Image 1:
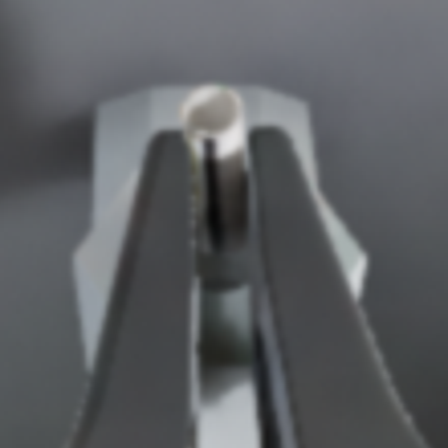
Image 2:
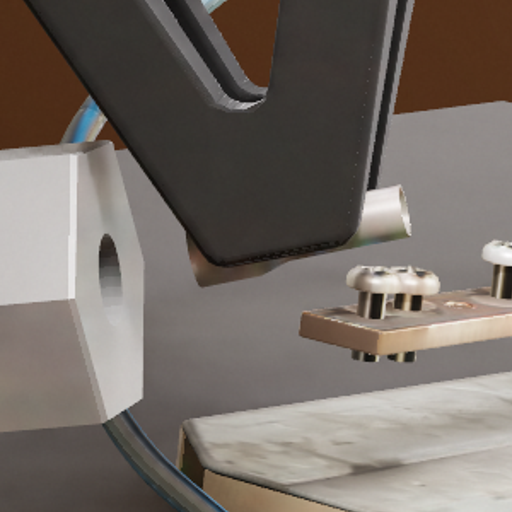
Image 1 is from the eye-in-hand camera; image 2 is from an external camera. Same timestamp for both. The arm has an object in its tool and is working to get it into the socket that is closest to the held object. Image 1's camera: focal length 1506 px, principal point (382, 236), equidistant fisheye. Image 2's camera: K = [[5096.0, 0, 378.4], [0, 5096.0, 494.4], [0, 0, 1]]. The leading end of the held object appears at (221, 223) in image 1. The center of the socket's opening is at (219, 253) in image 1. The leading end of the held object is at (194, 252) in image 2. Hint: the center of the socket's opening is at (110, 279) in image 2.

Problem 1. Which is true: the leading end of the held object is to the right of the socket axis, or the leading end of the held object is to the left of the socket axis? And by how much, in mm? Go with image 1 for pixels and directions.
0 mm
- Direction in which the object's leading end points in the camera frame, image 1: [-0.05, 0.45, 0.89]
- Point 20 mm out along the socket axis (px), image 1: (223, 136)
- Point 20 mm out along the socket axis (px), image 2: (313, 261)
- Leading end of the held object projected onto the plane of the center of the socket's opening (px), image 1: (220, 269)
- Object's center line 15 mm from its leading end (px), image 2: (346, 222)
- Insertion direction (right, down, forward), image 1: [-0.11, 0.53, 0.84]
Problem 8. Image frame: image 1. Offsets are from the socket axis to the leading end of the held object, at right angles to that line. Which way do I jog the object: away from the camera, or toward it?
away
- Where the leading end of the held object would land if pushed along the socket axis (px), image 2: (108, 260)
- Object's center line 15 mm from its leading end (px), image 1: (214, 144)
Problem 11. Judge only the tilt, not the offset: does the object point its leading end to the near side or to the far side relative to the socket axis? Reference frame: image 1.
Far side
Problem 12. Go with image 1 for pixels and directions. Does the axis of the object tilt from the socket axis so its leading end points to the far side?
Yes
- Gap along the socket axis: 9 mm
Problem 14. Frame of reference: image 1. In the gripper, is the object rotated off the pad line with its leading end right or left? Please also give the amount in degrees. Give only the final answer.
3° right
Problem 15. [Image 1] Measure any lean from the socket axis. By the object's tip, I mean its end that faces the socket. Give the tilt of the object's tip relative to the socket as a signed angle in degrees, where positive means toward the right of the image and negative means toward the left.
+3°
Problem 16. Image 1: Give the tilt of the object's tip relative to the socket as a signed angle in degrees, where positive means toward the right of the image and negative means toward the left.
+3°
